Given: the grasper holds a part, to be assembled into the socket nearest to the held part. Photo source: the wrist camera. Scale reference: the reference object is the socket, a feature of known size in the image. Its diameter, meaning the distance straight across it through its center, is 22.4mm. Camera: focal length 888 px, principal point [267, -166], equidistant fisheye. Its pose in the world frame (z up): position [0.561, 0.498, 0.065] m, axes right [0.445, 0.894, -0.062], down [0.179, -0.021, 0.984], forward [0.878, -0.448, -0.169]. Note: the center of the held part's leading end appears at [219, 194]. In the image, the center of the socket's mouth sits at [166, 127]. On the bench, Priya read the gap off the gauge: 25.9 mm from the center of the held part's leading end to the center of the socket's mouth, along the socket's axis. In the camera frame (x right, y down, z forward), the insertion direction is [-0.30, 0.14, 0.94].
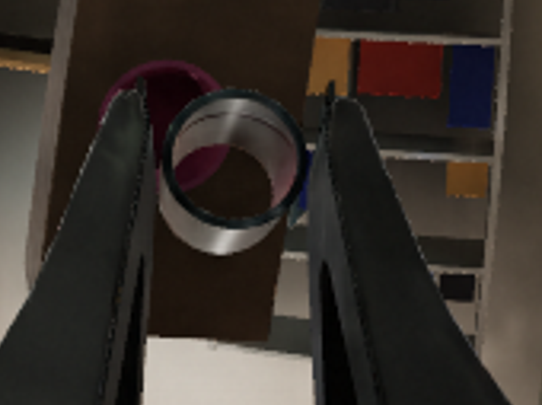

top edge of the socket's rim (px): [166, 67]
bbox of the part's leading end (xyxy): [158, 136, 281, 254]
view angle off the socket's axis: 15°
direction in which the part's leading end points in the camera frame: [-0.13, 0.57, 0.81]
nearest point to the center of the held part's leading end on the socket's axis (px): [199, 157]
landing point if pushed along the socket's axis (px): [184, 160]
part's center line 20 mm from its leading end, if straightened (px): [257, 230]
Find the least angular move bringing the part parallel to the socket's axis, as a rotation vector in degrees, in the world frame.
[18, 19, -10]
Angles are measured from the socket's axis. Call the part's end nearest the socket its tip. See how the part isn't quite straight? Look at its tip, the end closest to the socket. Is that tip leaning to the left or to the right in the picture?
Right
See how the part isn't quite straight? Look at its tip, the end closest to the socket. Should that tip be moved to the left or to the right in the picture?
Left
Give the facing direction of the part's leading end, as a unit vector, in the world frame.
[0.75, -0.49, 0.43]
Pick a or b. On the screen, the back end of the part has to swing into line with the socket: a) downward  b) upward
a
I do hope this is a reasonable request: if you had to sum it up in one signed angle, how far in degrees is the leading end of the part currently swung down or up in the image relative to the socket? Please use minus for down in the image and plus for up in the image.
-26°
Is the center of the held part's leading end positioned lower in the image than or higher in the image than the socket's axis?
lower
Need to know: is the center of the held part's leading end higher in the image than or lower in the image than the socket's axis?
lower
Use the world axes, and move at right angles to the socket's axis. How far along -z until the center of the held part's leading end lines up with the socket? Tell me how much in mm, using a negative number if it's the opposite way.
6.0
